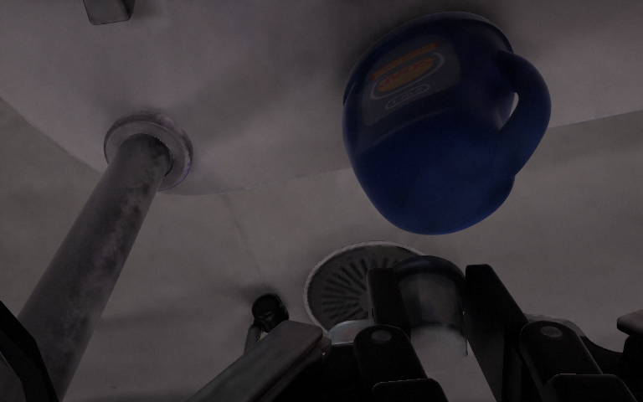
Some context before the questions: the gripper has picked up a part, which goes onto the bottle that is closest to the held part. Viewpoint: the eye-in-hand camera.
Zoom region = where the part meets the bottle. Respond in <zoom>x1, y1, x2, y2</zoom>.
<zoom>260, 72, 590, 402</zoom>
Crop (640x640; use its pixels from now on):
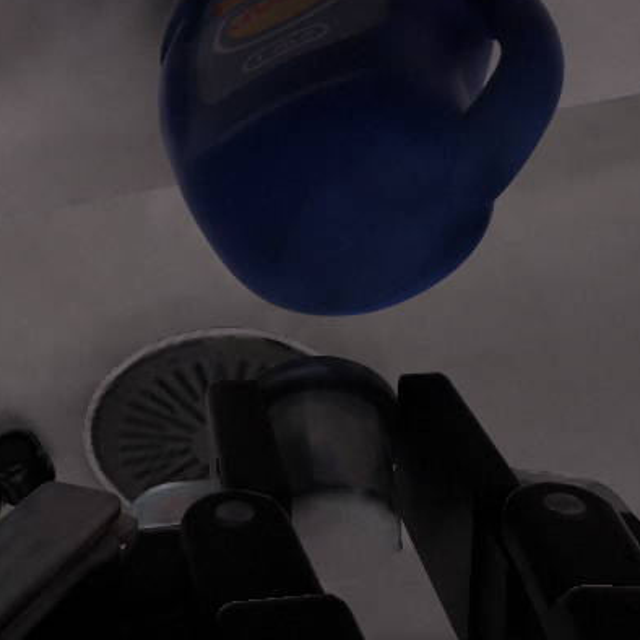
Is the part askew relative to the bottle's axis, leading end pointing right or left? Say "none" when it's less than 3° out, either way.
none
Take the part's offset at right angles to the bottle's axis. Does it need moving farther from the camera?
No.
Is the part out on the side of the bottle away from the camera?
Yes
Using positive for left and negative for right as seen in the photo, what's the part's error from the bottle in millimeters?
+9.9 mm
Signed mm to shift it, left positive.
-9.9 mm
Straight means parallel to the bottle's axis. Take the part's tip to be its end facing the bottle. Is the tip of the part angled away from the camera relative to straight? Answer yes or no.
yes
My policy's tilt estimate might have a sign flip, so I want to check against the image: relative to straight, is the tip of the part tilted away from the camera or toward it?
The tip is tilted away from the camera.
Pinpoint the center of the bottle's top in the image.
(354, 253)
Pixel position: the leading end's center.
(314, 420)
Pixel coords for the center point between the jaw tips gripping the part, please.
(324, 437)
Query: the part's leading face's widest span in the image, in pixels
172 px
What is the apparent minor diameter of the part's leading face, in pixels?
128 px
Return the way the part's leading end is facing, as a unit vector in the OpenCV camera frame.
[0.05, -0.55, 0.83]
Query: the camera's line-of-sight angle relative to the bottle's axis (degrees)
36.7°
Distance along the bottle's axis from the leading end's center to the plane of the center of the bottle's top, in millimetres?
22.8 mm
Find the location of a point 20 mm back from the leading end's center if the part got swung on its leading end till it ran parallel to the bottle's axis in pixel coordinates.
(326, 521)
